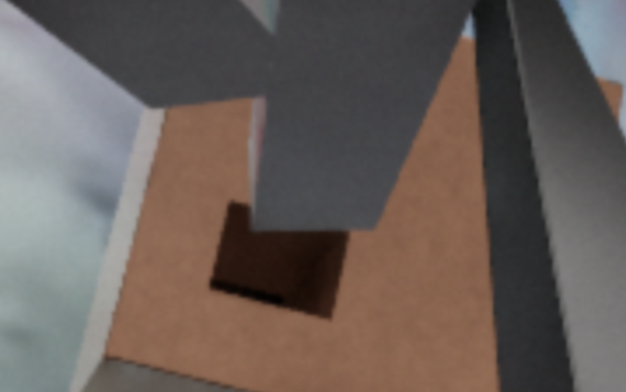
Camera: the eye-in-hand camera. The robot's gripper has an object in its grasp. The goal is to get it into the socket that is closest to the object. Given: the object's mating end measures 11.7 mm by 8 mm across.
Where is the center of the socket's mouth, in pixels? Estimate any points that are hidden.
[280, 260]
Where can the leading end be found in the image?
[311, 187]
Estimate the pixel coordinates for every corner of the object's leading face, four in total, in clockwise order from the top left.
[249, 144], [371, 144], [374, 230], [250, 231]
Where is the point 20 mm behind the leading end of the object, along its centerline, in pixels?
[333, 120]
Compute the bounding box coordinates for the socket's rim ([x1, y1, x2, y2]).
[208, 199, 350, 320]
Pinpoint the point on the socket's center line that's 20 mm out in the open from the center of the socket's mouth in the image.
[324, 212]
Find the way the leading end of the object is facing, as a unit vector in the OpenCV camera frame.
[-0.12, 0.25, 0.96]
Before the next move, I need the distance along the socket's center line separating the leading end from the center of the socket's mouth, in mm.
32
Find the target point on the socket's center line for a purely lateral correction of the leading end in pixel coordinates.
[356, 177]
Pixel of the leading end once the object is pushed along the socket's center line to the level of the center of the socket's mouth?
[243, 268]
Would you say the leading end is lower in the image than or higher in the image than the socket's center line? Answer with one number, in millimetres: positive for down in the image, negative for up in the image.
+1
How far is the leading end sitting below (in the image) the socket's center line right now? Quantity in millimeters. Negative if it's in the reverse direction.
+1
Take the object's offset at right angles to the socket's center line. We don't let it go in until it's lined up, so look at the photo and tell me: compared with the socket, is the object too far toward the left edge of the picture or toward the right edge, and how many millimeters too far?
Toward the left edge, 4 mm
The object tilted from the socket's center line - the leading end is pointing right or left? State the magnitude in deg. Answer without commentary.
8.5° right
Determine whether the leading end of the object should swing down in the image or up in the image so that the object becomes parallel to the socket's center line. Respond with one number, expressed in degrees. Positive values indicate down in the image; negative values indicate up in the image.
+1.4
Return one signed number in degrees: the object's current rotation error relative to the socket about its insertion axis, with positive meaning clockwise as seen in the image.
-13.9
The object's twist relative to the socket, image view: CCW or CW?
CCW
